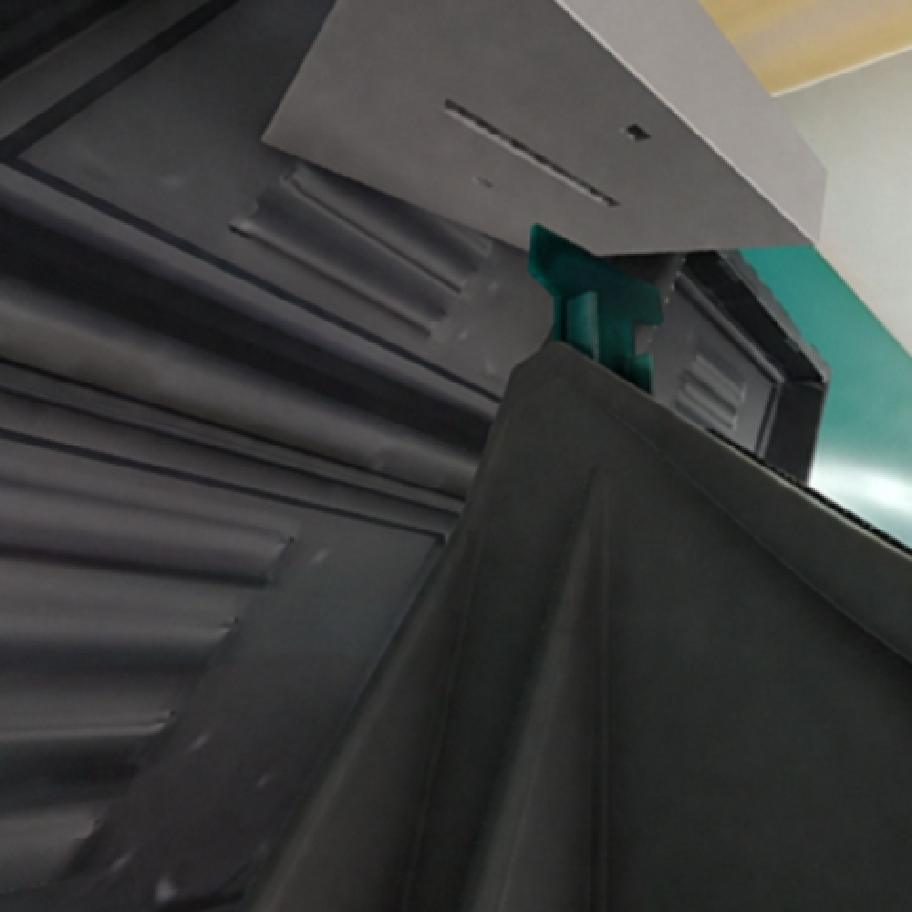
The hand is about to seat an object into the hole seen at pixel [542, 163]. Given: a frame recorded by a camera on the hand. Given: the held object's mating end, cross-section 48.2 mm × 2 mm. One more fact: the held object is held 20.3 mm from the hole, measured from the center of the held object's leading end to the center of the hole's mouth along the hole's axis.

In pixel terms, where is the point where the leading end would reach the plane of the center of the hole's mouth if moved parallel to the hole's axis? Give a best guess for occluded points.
(622, 193)
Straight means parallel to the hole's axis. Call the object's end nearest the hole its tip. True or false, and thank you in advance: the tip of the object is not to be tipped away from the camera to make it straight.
True
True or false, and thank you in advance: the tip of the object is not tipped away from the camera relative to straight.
False
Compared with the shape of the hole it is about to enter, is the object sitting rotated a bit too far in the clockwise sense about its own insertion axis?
Yes
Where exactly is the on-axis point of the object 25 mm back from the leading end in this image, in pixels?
(607, 350)
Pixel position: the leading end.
(604, 260)
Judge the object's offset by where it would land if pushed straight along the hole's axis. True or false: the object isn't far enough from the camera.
False
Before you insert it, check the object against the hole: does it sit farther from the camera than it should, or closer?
Farther
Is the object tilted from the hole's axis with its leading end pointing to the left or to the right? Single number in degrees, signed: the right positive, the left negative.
-13
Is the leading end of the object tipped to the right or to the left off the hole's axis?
left
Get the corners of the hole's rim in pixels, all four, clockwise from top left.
(435, 107), (448, 98), (622, 204), (606, 207)
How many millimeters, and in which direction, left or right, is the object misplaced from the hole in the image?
22.8 mm, right
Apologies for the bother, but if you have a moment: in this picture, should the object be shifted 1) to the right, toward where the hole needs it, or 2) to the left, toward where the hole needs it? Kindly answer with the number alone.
2
